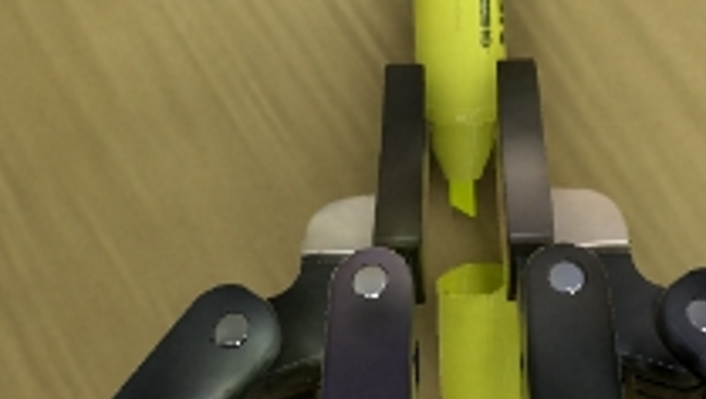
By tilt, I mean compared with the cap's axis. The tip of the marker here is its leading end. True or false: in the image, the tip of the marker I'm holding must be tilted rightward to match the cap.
True
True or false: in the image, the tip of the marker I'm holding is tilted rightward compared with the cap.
False
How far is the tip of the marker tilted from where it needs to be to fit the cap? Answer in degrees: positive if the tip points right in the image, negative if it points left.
-6°
